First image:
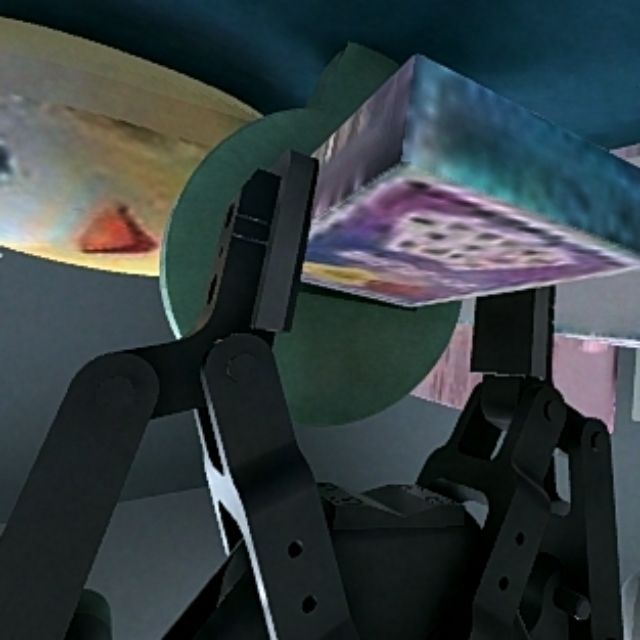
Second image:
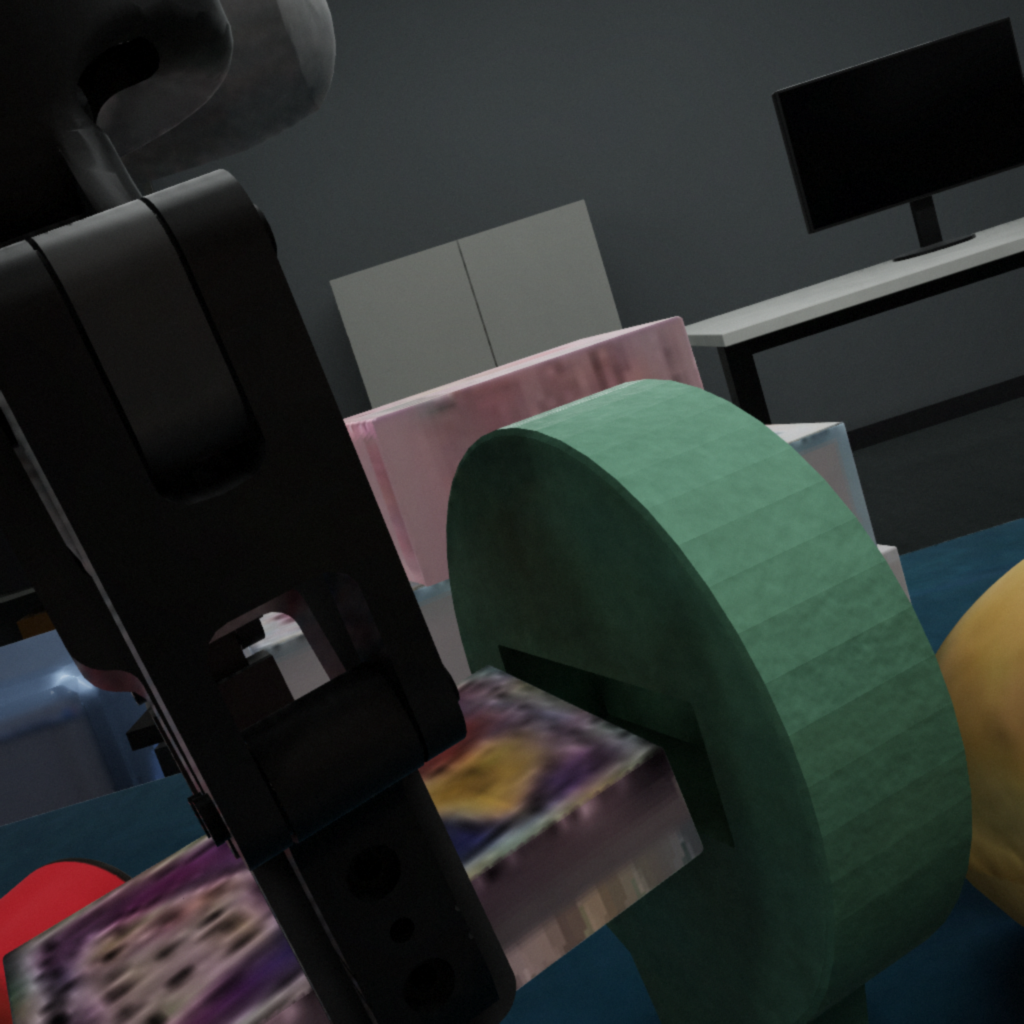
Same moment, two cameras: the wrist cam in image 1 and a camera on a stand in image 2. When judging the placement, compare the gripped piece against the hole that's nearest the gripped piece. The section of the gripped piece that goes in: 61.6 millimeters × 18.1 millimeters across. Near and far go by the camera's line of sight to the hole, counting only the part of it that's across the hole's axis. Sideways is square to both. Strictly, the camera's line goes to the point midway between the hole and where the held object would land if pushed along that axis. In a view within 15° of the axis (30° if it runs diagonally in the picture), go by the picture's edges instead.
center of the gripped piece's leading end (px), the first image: x=338, y=263
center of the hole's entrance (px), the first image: x=340, y=264
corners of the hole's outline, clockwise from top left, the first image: x=249, y=206, x=425, y=251, x=416, y=312, x=235, y=280
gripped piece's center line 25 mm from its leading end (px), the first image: x=373, y=249
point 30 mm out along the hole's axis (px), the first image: x=381, y=258
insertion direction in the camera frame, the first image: [-0.50, 0.06, 0.86]
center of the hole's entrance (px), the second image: x=598, y=731
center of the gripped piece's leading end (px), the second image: x=586, y=741
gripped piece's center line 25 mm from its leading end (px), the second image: x=462, y=822
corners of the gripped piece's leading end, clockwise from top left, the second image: x=488, y=662, x=670, y=740, x=712, y=845, x=524, y=742
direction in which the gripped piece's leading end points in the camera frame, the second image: [0.82, -0.45, 0.37]
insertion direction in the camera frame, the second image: [0.85, -0.34, 0.40]
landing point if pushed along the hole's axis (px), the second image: x=605, y=731
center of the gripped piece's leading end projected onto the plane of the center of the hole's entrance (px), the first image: x=333, y=264
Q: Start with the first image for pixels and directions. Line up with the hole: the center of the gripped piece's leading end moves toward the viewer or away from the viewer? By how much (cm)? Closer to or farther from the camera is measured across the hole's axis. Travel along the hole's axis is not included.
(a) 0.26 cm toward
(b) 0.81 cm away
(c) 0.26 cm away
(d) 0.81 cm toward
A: c
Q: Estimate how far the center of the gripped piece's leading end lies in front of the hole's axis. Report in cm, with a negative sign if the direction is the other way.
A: +0.26
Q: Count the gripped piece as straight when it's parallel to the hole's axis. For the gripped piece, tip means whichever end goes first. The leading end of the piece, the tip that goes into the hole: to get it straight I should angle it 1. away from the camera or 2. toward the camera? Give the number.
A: 1
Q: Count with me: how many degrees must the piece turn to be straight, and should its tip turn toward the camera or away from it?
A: 3 degrees, away from the camera.
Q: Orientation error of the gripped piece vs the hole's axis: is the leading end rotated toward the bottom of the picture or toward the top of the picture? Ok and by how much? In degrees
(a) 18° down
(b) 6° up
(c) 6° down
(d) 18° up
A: c
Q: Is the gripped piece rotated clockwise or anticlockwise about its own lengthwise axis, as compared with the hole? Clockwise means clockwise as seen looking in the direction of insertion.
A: clockwise
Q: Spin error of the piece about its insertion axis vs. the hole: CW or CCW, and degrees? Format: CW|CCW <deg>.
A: CW 3
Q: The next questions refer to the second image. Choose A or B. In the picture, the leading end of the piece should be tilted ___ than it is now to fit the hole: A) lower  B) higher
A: A
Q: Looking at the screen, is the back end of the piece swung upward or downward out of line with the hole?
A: downward
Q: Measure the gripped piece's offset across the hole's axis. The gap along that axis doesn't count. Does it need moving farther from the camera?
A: Yes.
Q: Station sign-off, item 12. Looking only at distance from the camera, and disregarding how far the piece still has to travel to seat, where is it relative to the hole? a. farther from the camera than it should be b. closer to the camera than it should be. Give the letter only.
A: b
